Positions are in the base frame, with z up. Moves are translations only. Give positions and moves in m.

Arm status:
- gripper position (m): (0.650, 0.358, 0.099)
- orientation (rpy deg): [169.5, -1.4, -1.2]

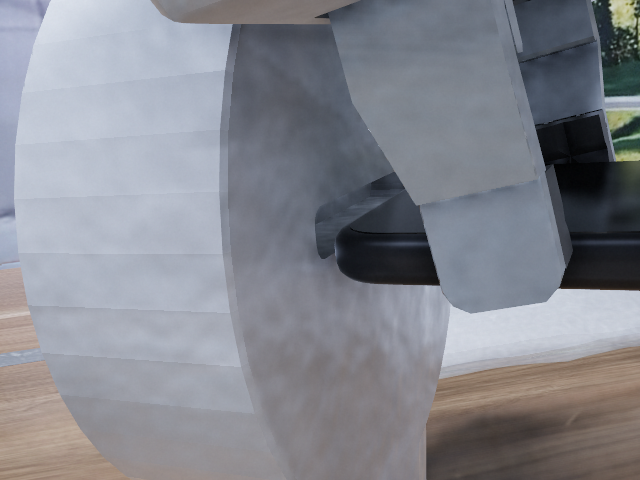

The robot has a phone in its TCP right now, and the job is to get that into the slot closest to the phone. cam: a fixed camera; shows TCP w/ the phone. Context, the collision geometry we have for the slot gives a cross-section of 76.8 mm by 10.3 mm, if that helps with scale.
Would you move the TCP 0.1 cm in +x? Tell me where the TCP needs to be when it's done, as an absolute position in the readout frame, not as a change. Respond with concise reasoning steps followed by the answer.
Now at (0.650, 0.358, 0.099)
Move by (0.001, 0.000, 0.000)
x: 0.650 + 0.001 = 0.651
y: 0.358 + 0.000 = 0.358
z: 0.099 + 0.000 = 0.099
=> (0.651, 0.358, 0.099)
